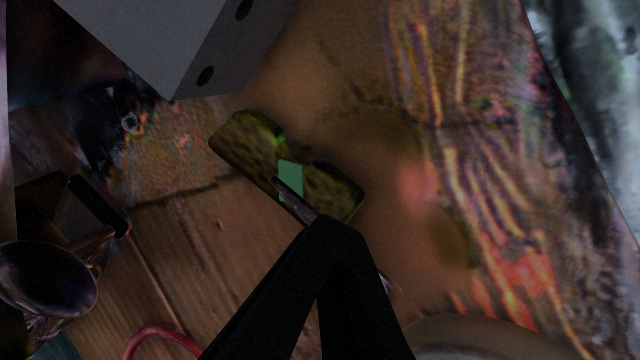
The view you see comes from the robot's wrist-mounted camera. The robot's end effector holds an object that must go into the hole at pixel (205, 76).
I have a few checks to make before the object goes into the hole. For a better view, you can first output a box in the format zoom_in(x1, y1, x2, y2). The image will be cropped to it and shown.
zoom_in(170, 20, 400, 250)
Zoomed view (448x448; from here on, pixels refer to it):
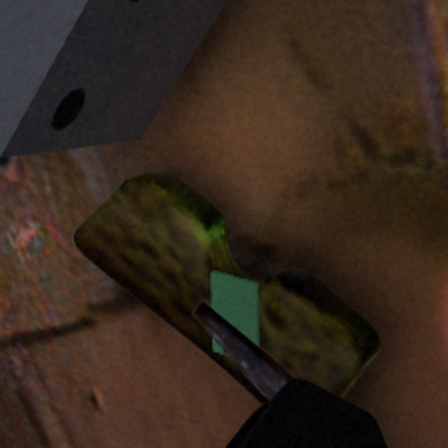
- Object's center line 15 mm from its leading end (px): (272,380)
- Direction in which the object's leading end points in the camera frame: [-0.72, -0.69, -0.04]

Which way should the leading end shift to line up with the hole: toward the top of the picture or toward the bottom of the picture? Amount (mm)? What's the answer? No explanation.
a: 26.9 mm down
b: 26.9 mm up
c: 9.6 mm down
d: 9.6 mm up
d

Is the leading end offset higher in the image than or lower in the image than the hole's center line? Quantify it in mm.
Lower, 9.6 mm

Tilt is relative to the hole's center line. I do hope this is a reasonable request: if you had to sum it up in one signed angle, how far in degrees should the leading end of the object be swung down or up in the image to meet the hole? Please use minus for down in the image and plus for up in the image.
-3°
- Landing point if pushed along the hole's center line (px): (25,158)
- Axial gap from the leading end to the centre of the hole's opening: 34.0 mm

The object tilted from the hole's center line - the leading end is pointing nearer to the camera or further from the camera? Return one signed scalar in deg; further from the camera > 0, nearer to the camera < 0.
-11

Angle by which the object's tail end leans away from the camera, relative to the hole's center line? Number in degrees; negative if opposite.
+11
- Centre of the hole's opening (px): (68,109)
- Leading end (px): (196,307)
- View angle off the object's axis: 88°
